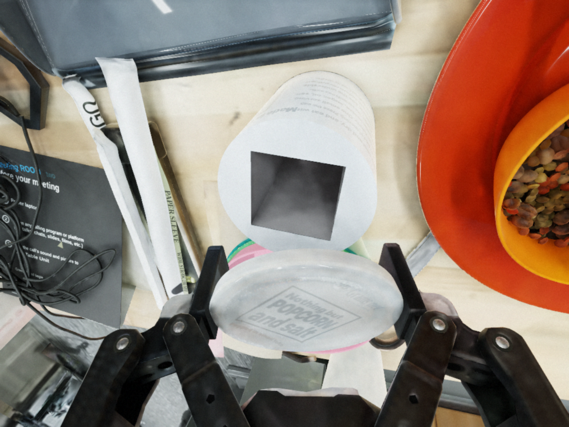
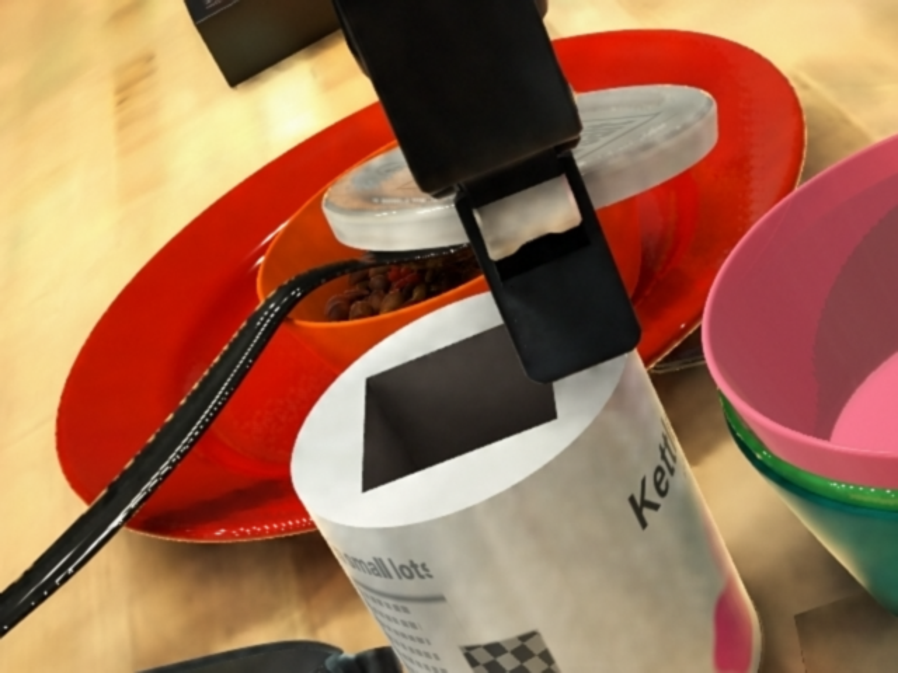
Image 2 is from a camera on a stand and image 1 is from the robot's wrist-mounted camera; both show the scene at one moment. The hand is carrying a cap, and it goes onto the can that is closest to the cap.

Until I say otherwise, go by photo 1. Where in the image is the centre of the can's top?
(292, 199)
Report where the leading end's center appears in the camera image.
(304, 302)
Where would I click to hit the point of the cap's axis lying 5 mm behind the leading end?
(304, 313)
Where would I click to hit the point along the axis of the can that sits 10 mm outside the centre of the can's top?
(288, 211)
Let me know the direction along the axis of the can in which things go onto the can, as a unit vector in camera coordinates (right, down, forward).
[0.23, -0.58, 0.78]
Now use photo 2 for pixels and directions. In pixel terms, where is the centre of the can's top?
(455, 396)
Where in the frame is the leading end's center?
(523, 180)
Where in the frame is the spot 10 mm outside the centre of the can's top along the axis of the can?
(434, 359)
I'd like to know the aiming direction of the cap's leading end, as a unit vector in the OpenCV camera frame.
[0.26, 0.92, 0.30]
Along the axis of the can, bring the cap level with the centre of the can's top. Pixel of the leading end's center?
(584, 306)
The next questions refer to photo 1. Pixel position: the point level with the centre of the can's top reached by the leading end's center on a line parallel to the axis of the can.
(315, 251)
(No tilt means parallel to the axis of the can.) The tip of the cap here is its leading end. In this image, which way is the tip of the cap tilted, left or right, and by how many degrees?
Left, 15 degrees
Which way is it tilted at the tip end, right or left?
left
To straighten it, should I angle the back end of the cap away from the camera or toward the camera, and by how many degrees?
Toward the camera, 8 degrees
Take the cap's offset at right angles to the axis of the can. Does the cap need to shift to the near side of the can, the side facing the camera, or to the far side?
near
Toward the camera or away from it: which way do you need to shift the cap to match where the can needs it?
Toward
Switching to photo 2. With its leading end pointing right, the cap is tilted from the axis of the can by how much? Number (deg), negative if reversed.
-12
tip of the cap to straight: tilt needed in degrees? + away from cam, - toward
+12°
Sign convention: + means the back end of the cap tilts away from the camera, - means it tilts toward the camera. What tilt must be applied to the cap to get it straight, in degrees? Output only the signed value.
-12
